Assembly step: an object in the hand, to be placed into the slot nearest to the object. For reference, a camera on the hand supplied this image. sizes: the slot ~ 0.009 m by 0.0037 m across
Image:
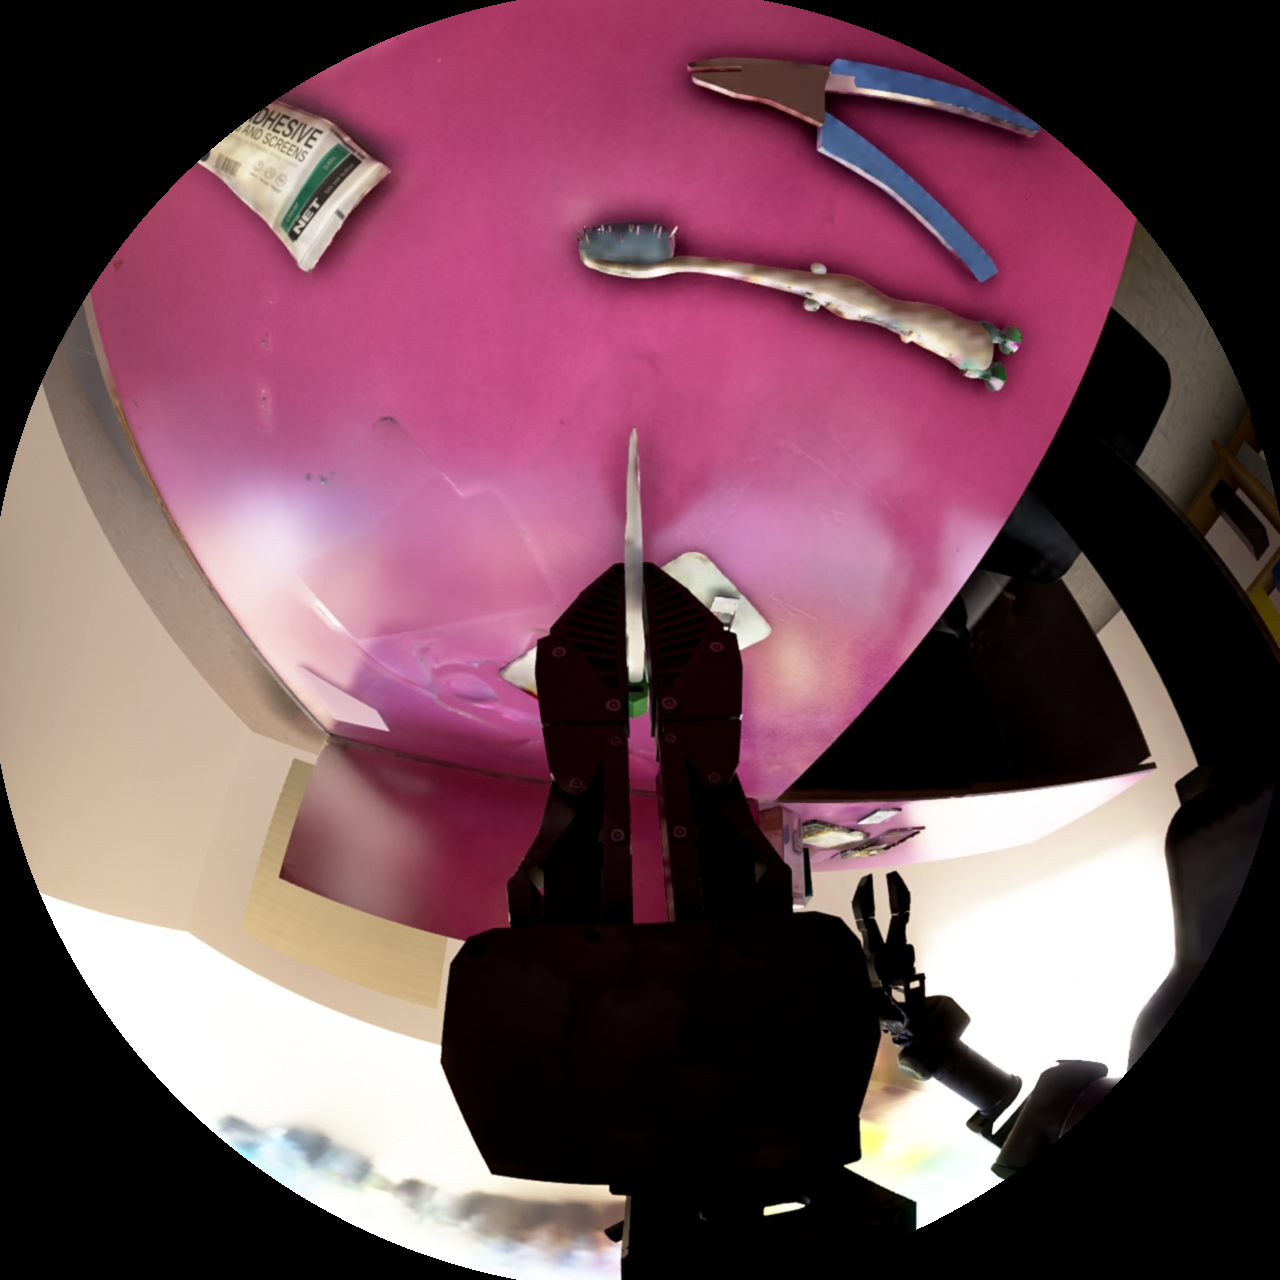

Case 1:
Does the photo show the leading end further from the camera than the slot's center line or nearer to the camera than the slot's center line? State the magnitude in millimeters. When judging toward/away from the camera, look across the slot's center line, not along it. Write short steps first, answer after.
Leading end at (635, 680), slot at (634, 688)
Gap along the axis ≈ 1.5 mm
Pushed straight in, it lands at (635, 682)
Its miss has a component of 6.5 px further from the camera
Scale that way ≈ 1.59 px/mm
Offset = 6.5 / 1.59 = 4.1 mm
=> 4.1 mm further

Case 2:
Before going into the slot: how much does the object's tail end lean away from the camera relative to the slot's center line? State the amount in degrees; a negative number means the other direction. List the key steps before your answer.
If it were straight, the object would be seen about 34° from end-on
It's seen about 34° from end-on
Its tail end leans 34 - 34 = 0°
=> 0

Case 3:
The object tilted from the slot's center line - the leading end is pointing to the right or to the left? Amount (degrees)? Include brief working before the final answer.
Leading end at (635, 680)
50 mm back along its center line: (635, 615)
If it were straight, that would be at (635, 616)
The difference has a component of 0.0 px to the left
At about 2.29 px/mm, that's 0.0 / 2.29 = 0.0 mm
Its tail end leans asin(0.0 / 50) = 0° that way
=> 0°

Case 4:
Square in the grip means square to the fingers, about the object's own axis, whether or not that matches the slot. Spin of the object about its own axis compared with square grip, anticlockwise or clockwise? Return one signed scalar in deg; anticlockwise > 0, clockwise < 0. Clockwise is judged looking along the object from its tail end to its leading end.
+2

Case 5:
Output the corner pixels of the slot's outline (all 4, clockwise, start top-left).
(626, 685), (643, 686), (642, 692), (625, 691)

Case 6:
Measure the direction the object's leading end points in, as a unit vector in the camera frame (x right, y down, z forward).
[-0.01, 0.64, 0.77]
